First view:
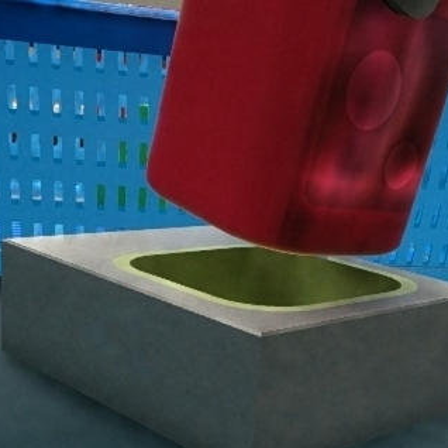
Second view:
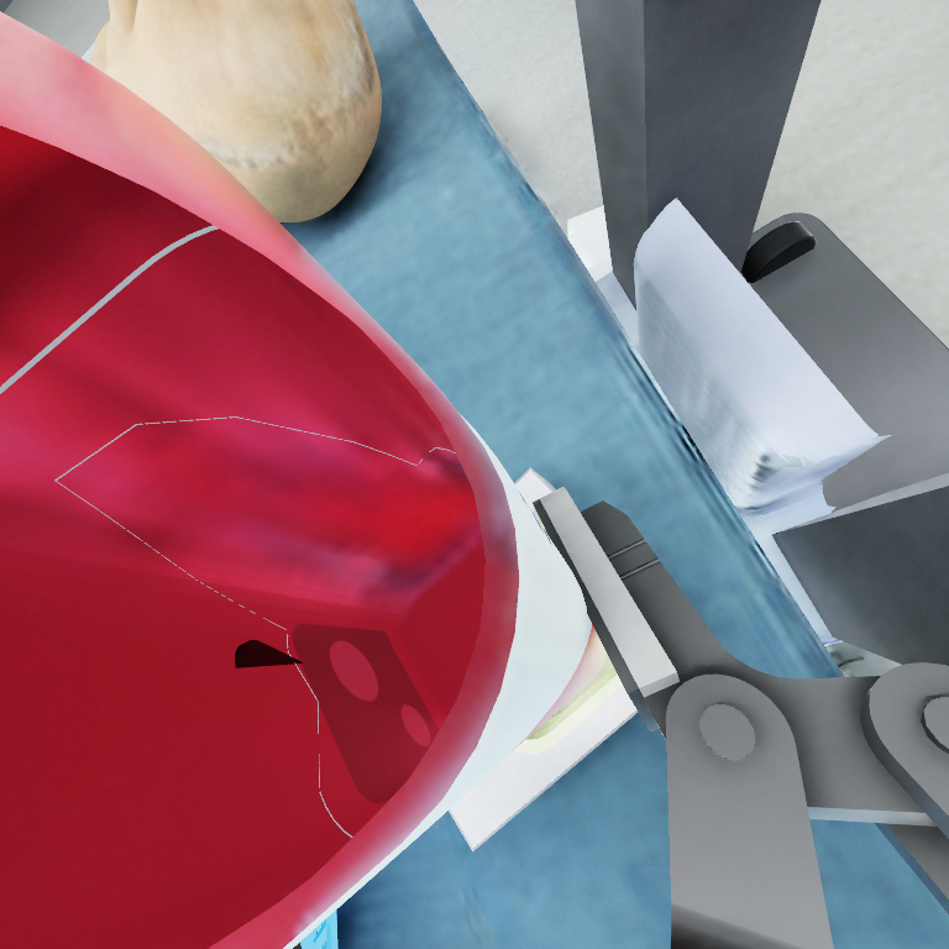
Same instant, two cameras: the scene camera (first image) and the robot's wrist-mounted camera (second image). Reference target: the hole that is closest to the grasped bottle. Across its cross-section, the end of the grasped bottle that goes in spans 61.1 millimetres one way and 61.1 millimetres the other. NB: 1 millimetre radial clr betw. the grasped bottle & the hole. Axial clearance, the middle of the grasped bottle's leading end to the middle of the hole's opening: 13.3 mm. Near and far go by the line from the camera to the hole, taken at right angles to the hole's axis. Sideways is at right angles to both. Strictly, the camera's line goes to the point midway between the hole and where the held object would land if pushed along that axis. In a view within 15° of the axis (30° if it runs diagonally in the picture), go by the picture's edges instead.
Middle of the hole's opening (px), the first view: [266, 272]
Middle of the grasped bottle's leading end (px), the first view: [271, 222]
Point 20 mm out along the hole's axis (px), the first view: [272, 200]
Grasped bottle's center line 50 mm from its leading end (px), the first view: [319, 40]
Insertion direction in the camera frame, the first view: [-0.09, 0.96, 0.28]
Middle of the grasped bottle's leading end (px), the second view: [499, 631]
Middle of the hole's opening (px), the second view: [523, 628]
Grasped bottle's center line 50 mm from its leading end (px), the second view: [447, 622]
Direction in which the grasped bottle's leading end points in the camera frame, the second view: [0.31, 0.37, 0.88]
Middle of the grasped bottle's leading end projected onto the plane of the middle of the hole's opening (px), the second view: [511, 626]
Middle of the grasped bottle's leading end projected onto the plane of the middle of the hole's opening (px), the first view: [268, 268]

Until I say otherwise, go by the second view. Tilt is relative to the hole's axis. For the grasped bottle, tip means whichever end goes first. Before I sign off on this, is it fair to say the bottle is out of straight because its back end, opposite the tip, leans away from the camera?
No

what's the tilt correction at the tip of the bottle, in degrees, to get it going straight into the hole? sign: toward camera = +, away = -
+7.8°

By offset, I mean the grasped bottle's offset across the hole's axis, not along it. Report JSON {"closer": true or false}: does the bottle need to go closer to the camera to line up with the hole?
{"closer": true}

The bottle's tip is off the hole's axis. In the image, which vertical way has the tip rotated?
Down

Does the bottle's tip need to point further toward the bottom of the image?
No

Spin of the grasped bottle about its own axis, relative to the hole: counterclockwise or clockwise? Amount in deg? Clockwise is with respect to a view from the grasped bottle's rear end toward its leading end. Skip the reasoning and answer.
Clockwise, 0.1°

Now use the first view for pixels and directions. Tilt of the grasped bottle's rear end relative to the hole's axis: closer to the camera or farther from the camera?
Closer

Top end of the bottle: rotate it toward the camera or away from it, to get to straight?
Away
